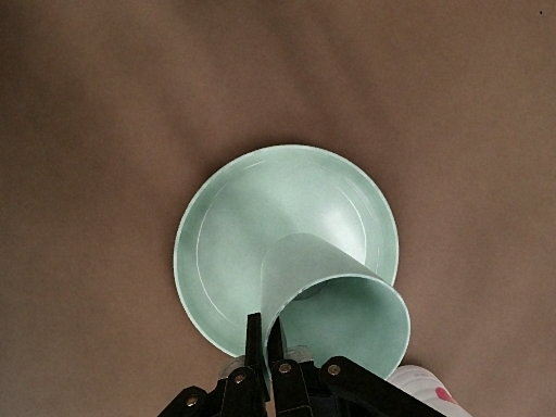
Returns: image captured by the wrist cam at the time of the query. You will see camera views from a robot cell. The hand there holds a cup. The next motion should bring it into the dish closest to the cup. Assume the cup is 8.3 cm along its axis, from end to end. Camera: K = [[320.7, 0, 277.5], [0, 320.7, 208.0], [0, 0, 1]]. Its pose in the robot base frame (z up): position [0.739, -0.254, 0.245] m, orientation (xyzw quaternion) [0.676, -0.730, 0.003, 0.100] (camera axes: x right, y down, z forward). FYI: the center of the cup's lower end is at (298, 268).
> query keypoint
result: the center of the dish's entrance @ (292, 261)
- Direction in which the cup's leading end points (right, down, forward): [-0.18, -0.26, 0.95]
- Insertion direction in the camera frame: [-0.15, -0.13, 0.98]
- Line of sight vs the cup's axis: 29 degrees
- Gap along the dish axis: 21.3 mm
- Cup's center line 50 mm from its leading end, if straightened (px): (317, 295)
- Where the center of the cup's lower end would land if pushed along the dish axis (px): (292, 259)
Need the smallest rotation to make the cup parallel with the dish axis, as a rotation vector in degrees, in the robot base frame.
[-1, 8, 0]
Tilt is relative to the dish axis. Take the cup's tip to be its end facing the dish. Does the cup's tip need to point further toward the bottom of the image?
Yes
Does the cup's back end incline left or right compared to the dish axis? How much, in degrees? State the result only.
Right, 2 degrees
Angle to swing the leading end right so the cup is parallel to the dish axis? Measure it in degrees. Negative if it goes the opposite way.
2
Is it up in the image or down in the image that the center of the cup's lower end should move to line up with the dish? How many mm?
Down, 1.2 mm
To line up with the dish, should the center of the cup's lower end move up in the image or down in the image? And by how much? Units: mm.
Down, 1.2 mm
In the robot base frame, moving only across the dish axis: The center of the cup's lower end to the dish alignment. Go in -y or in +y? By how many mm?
+y, 0.6 mm
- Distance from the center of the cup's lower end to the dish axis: 1.3 mm
